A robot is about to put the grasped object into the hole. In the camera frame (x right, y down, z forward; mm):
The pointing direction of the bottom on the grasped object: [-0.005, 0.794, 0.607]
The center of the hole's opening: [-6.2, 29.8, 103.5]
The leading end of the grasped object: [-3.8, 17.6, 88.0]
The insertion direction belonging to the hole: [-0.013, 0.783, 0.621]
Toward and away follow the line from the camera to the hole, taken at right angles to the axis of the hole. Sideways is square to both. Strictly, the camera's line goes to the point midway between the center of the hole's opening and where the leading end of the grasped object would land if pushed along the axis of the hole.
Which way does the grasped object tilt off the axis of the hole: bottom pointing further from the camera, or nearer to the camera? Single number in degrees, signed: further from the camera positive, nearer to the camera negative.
-1

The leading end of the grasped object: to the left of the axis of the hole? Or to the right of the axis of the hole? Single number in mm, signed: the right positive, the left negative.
1.9

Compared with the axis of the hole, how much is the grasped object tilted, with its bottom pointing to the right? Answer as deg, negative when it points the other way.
0

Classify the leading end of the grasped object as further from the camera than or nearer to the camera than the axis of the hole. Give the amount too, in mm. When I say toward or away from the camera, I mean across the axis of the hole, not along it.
nearer, 4.7 mm
